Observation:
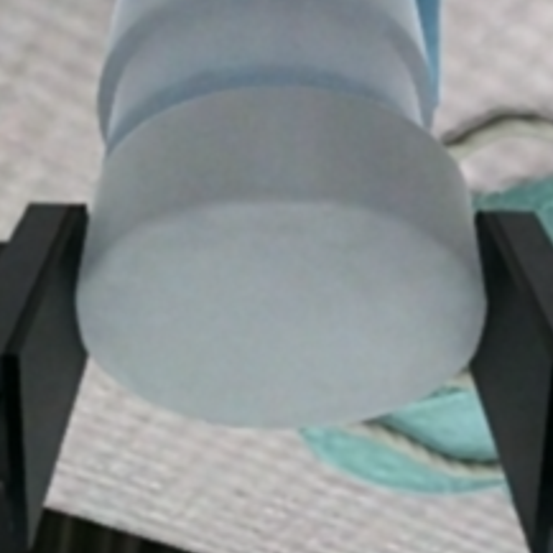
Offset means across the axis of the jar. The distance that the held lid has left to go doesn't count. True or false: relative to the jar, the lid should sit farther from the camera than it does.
False

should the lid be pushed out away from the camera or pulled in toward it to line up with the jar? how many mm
pulled in toward the camera, 0.9 mm

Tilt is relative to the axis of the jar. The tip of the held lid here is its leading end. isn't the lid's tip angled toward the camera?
yes

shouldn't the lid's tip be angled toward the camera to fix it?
no

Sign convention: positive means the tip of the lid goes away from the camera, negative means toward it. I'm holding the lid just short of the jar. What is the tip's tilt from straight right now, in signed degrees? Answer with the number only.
-7

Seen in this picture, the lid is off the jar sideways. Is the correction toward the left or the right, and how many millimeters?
Toward the left, 2.1 mm
